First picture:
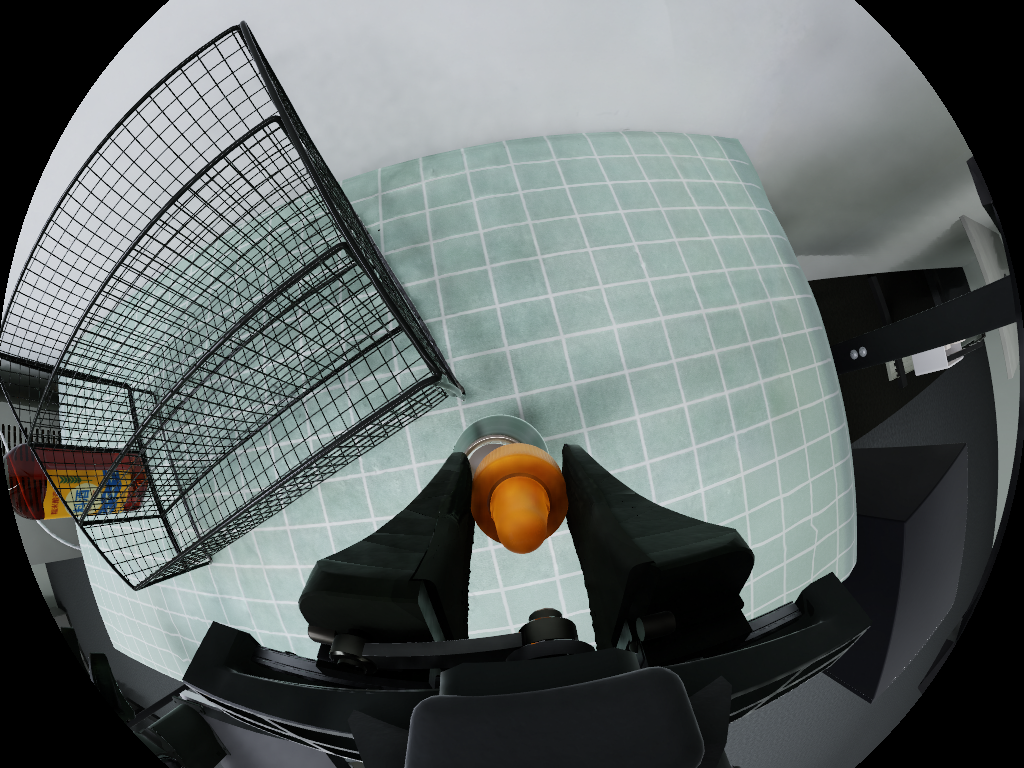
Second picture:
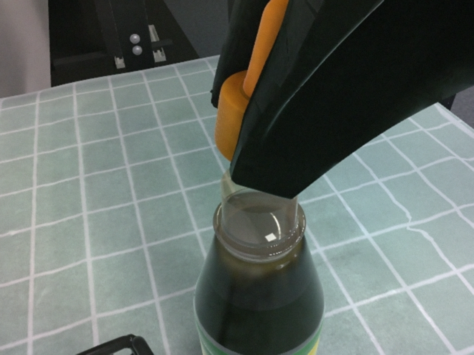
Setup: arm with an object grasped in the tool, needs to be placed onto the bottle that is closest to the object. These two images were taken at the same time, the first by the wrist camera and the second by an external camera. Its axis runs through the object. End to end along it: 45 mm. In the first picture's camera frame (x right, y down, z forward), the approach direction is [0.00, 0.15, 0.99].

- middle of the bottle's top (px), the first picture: (496, 473)
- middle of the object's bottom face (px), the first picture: (518, 487)
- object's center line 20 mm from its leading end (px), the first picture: (519, 505)
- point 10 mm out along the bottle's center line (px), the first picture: (495, 475)
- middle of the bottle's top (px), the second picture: (259, 213)
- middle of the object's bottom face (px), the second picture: (263, 141)
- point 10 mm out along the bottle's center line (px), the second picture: (259, 192)
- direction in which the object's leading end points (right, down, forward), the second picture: [-0.10, 0.74, 0.66]
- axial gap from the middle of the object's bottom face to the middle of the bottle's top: 23.8 mm
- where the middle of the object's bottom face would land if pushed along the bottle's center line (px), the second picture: (262, 194)
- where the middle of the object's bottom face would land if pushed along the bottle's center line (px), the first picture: (517, 479)
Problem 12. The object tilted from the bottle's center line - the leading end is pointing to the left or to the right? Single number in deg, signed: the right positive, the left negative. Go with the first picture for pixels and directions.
0
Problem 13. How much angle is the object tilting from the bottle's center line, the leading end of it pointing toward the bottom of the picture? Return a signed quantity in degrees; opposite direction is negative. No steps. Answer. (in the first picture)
-8
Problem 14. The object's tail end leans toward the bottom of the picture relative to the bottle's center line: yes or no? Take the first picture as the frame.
yes
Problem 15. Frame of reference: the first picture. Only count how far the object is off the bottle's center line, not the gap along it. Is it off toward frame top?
No
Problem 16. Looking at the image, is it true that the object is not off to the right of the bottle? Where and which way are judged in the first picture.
No
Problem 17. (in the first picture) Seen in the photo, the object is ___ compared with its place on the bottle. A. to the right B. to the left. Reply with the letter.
A
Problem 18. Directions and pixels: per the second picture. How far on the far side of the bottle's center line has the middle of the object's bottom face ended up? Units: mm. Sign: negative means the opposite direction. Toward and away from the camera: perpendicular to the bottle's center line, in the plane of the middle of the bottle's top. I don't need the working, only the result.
9.0
